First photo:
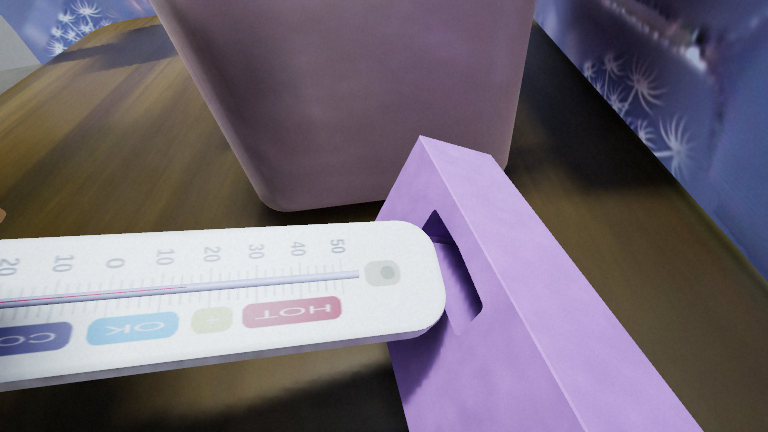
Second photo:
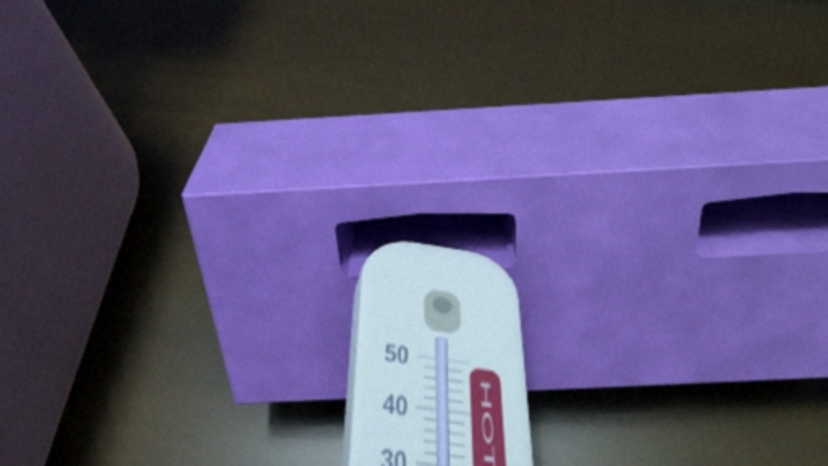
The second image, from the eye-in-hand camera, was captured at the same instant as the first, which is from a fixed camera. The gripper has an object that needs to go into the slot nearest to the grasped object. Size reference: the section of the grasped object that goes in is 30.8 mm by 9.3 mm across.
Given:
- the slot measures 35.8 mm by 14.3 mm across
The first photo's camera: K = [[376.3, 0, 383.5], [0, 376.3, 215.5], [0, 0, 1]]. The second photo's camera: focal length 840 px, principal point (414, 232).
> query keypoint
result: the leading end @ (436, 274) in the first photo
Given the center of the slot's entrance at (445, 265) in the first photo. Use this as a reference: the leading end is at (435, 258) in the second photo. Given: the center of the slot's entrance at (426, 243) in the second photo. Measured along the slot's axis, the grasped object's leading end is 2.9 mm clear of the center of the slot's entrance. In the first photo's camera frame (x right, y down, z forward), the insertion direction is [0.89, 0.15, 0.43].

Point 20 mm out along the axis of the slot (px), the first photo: (381, 258)
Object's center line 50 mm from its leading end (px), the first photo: (242, 291)
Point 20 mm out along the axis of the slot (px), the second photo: (426, 304)
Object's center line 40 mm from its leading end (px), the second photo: (437, 442)
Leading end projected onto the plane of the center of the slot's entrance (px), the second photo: (435, 249)
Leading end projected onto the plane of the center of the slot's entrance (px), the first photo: (445, 274)

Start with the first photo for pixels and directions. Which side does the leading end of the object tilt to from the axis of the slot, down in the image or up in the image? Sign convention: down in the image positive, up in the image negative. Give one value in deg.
-10

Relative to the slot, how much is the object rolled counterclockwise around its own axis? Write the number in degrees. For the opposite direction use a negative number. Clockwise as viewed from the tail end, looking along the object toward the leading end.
-17

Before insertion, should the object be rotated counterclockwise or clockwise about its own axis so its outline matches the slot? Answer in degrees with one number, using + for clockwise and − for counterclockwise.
-17

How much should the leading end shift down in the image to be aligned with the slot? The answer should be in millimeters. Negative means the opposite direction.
-2.5

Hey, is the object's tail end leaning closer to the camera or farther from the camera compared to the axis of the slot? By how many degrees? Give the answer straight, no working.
Farther, 12°

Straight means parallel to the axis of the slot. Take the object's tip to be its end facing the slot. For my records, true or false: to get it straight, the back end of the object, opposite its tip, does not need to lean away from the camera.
True

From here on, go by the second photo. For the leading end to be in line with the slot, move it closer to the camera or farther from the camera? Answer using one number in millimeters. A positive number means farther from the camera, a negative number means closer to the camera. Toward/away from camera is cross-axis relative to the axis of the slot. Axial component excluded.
-1.6

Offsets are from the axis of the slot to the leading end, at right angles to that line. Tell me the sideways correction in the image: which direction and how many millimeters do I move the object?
Left, 1.9 mm

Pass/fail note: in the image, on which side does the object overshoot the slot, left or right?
Right
